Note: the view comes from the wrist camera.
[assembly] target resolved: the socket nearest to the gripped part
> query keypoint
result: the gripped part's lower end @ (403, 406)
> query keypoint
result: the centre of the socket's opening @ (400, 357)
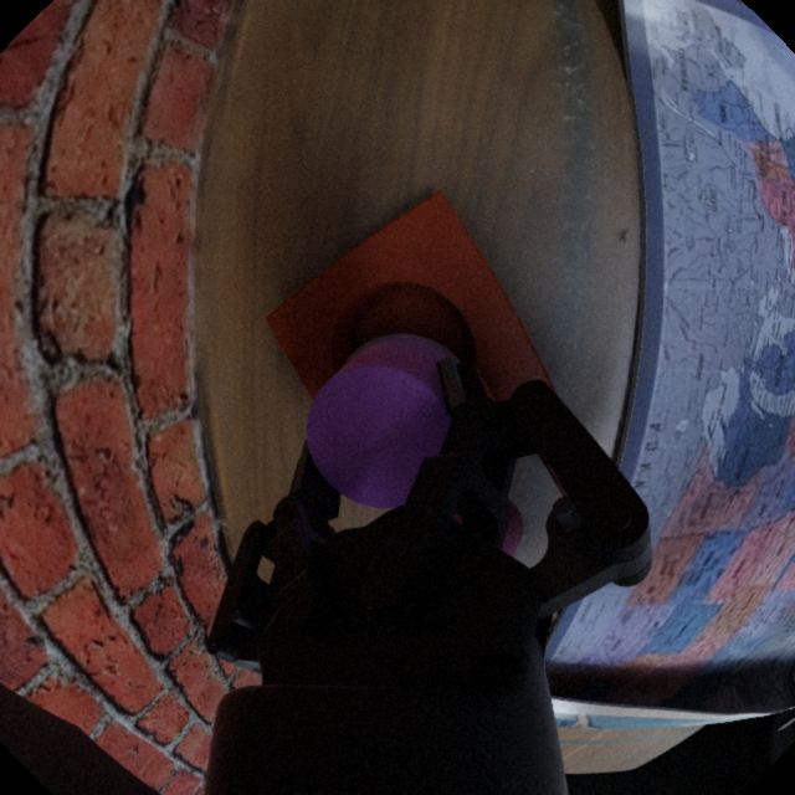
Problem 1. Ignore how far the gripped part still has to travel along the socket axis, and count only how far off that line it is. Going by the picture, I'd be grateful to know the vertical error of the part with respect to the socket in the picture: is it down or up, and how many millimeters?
Down, 24.6 mm
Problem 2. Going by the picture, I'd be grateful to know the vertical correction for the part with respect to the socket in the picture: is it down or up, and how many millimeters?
Up, 24.6 mm
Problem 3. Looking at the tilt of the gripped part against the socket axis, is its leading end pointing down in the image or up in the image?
down
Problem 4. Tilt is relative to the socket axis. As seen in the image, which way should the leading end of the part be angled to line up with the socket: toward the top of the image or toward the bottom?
top
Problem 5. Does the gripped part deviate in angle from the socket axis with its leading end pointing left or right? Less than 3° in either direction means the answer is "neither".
left
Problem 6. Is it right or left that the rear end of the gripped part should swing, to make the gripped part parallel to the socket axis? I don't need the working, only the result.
left
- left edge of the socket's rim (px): (331, 353)
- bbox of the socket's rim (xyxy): [332, 281, 476, 428]
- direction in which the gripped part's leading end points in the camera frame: [0.21, -0.24, 0.95]
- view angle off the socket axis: 20°
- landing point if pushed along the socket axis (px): (406, 403)
